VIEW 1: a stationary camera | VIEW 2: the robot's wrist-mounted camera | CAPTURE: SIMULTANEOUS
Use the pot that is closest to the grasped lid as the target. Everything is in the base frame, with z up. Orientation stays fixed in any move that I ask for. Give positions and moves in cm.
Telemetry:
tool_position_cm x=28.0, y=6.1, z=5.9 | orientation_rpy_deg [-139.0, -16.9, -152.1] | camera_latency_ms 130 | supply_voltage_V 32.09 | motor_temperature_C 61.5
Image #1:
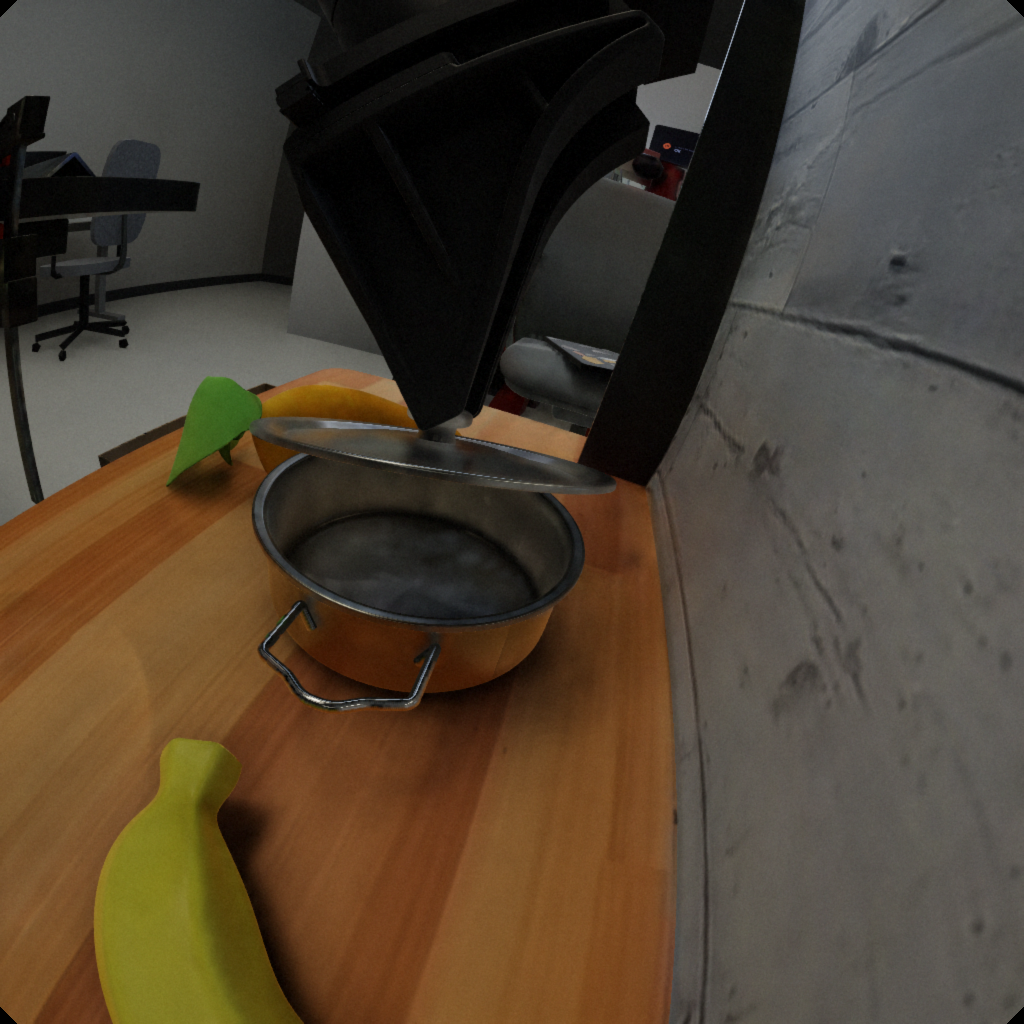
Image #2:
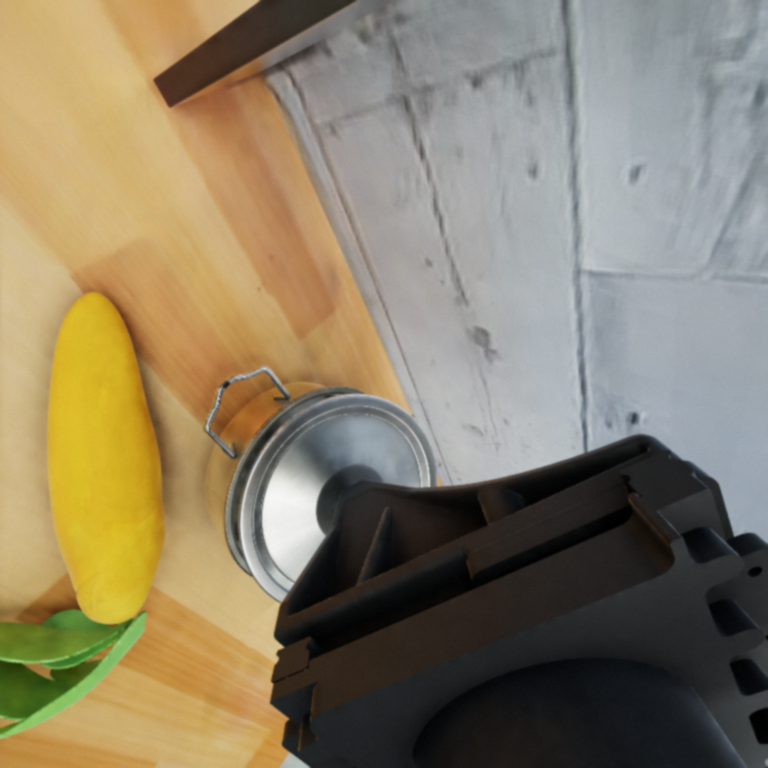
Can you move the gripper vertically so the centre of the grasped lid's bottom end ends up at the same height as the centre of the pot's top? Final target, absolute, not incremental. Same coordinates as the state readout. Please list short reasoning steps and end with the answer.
Now at x=28.0, y=6.1, z=5.9
Move by x=0.0, y=0.0, z=-1.8
x: 28.0 + 0.0 = 28.0
y: 6.1 + 0.0 = 6.1
z: 5.9 - 1.8 = 4.1
Answer: x=28.0, y=6.1, z=4.1
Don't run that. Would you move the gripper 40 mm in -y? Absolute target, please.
x=28.0, y=2.1, z=5.9
